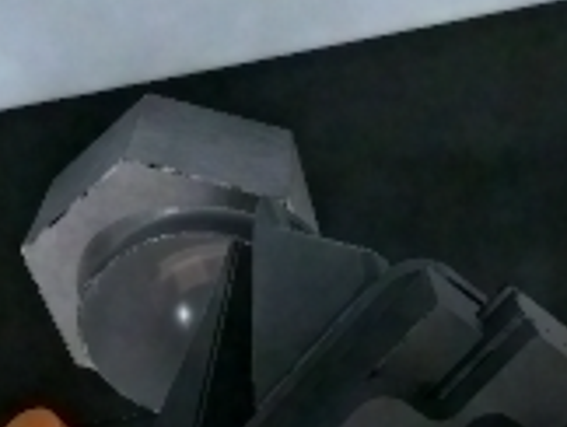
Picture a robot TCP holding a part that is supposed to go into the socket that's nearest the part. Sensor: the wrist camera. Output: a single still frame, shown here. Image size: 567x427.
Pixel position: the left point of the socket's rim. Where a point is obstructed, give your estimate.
x=75, y=272
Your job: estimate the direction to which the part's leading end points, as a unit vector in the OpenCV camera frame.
[0.03, -0.53, 0.85]
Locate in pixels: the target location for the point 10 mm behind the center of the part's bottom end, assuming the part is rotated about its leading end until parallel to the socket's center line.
x=215, y=280
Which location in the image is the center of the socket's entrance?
x=175, y=288
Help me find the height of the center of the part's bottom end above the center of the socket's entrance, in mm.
7.8 mm
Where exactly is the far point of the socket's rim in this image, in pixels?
x=164, y=360
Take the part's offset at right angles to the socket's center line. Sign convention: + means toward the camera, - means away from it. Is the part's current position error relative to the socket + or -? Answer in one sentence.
The error is +.
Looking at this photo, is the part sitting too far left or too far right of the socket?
It's sitting too far right.
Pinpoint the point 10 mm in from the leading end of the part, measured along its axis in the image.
x=215, y=281
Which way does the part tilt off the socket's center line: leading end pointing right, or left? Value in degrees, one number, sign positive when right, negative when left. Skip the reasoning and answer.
0.1
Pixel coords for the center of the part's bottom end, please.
x=219, y=251
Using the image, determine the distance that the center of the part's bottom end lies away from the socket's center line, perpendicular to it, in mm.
21.2 mm
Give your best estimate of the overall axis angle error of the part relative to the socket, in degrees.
1.6 degrees
